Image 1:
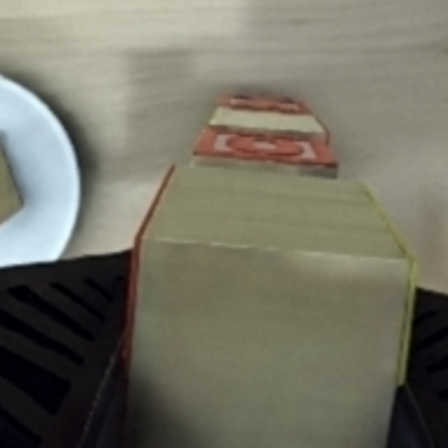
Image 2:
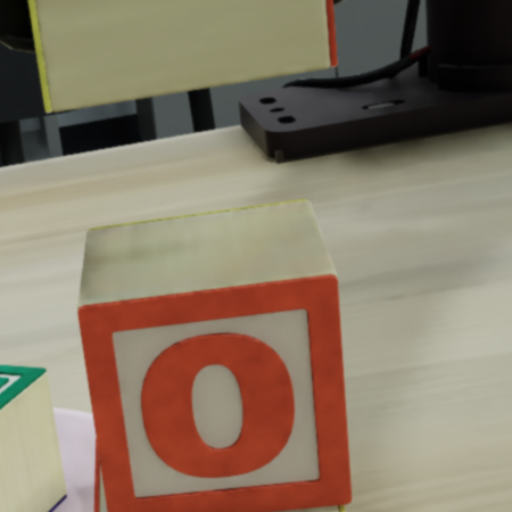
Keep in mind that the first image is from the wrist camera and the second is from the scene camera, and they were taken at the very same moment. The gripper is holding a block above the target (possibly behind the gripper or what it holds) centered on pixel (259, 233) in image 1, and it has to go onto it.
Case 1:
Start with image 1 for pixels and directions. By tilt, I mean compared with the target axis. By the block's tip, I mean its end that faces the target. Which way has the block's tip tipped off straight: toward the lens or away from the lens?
Toward the lens, by 3°.
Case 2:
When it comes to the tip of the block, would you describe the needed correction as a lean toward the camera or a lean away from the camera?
Away
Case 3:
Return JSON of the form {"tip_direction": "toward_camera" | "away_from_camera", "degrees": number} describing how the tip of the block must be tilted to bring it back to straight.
{"tip_direction": "away_from_camera", "degrees": 3}
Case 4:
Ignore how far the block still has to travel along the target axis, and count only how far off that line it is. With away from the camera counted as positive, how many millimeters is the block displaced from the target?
-3.2 mm
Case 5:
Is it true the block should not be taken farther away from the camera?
No
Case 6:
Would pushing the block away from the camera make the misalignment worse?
No
